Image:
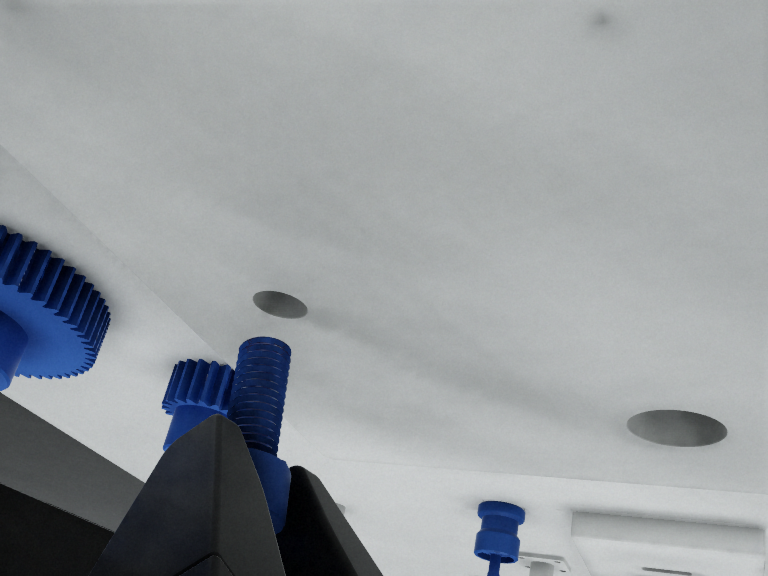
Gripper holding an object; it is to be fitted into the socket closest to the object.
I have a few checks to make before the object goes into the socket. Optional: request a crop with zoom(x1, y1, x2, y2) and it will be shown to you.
zoom(170, 270, 430, 530)
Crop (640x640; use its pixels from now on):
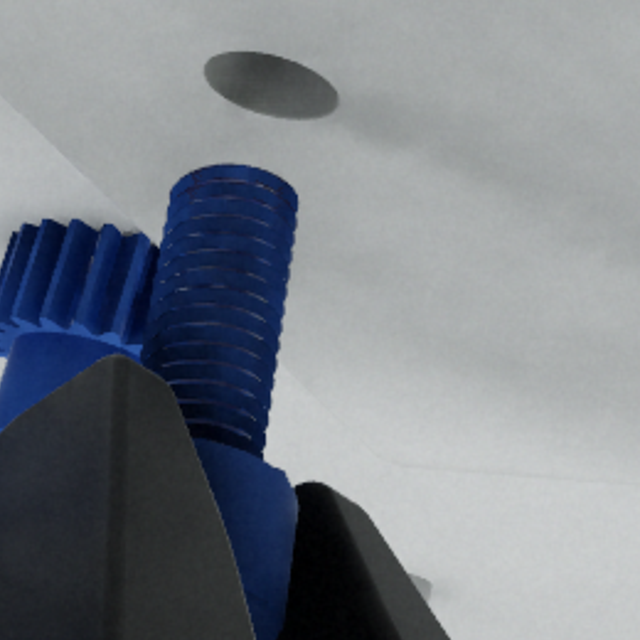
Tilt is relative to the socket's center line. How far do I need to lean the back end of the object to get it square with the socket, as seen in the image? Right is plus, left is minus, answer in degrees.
-6°
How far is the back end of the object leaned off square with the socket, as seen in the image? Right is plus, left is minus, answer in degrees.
6°
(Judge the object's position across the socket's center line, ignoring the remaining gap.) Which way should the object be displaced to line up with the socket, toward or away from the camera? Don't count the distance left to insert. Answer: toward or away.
away
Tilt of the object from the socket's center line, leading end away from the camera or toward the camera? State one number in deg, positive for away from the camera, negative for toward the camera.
12
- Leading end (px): [235, 199]
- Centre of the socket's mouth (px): [270, 87]
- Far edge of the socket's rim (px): [263, 115]
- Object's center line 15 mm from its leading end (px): [201, 408]
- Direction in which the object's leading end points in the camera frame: [0.05, -0.77, 0.64]
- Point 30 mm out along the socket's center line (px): [146, 524]
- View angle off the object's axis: 55°
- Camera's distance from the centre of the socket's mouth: 14.5 cm
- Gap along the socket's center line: 0.010 m
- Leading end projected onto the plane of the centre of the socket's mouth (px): [272, 68]
